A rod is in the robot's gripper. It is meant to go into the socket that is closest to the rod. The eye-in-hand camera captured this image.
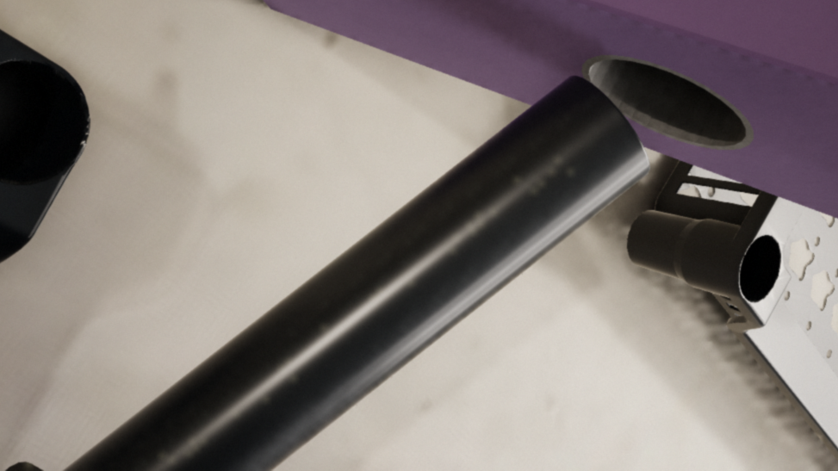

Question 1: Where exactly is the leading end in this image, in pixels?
[608, 124]
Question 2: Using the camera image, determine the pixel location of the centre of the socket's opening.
[665, 104]
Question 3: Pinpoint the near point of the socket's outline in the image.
[680, 77]
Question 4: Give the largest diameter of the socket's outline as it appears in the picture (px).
169 px
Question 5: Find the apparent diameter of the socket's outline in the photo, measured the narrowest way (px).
58 px
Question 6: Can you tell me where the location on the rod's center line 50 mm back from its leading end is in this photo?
[324, 347]
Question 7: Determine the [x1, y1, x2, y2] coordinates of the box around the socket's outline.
[588, 59, 745, 145]
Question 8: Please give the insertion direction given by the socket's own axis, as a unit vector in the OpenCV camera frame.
[0.46, -0.88, 0.14]
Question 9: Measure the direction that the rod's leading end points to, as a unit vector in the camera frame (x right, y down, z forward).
[0.79, -0.61, 0.07]
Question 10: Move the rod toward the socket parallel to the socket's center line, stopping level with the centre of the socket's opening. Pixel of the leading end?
[628, 85]
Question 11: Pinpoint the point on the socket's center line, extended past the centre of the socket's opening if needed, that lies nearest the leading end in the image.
[646, 143]
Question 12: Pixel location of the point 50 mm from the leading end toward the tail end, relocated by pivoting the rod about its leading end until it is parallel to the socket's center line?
[446, 450]
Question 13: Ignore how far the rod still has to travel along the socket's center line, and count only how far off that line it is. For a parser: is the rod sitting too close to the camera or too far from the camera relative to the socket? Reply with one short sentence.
It is too close to the camera.
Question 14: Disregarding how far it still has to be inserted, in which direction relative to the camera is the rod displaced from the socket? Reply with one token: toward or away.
toward
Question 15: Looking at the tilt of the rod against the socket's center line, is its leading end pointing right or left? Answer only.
Right
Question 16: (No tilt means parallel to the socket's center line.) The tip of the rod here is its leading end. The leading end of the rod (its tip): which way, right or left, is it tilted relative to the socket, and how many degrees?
Right, 24.8°
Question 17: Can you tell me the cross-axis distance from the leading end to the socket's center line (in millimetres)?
5.8 mm
